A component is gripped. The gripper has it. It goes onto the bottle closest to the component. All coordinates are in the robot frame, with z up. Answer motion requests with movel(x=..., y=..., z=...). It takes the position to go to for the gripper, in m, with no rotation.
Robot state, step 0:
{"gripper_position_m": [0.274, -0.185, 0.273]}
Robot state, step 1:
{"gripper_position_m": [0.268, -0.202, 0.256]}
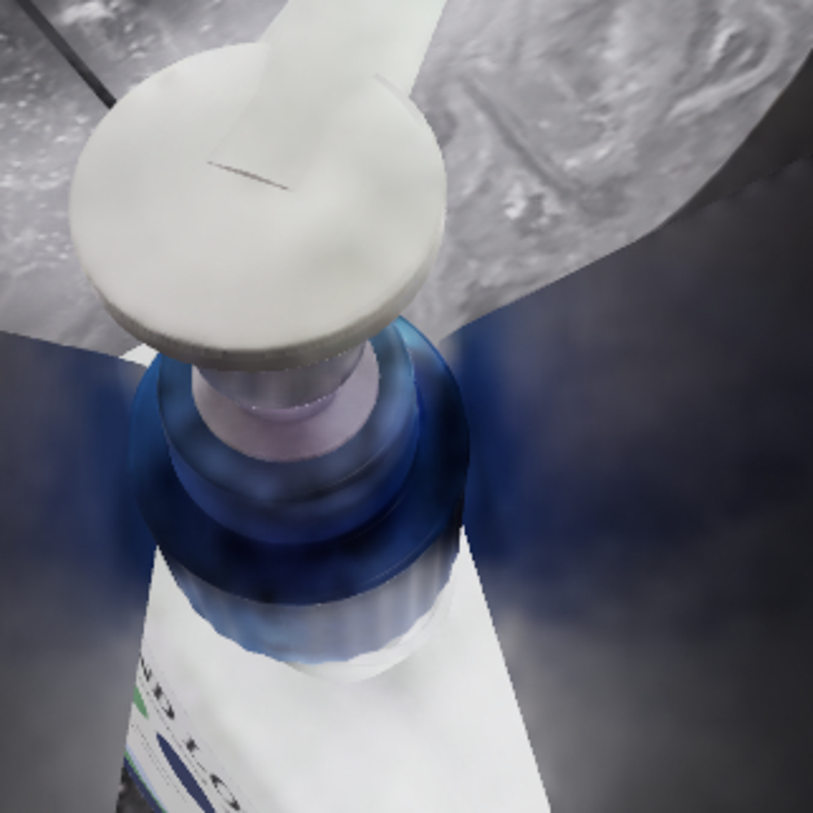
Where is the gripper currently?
[0.268, -0.202, 0.256]

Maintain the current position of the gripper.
movel(x=0.268, y=-0.202, z=0.256)

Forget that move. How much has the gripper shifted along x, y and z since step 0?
[-0.006, -0.017, -0.017]
